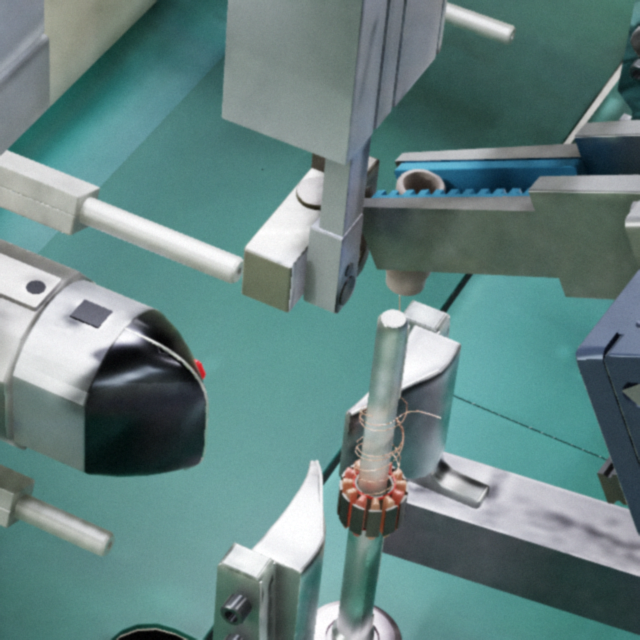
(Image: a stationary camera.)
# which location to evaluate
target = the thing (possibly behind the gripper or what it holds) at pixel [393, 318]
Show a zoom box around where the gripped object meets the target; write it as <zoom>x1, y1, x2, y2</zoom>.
<zoom>340, 230, 460, 350</zoom>
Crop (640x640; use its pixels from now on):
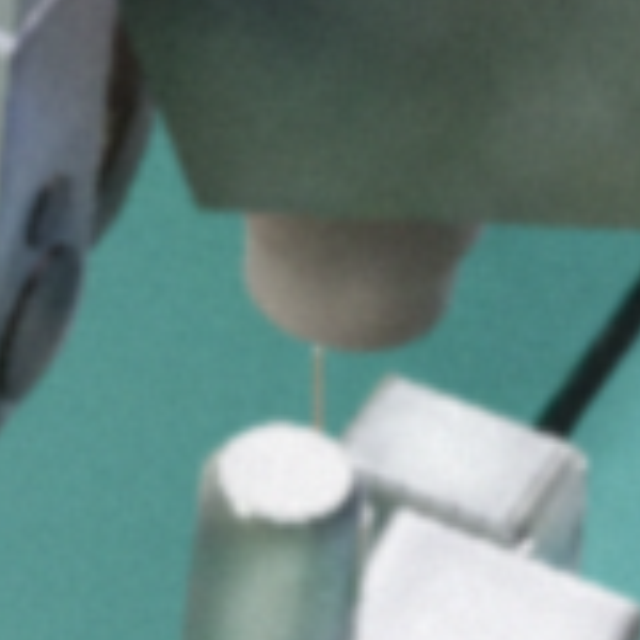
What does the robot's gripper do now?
Shift the gripped object 1.6 mm left and 0.7 mm away from the camera. Then push it straight on.
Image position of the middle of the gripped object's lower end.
(348, 277)
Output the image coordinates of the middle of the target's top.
(285, 469)
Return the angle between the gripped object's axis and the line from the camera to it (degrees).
46°
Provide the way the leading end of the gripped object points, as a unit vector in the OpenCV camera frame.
[-0.09, 0.70, 0.71]
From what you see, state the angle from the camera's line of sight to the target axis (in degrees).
47°
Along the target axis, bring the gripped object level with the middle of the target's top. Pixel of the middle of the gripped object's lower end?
(321, 486)
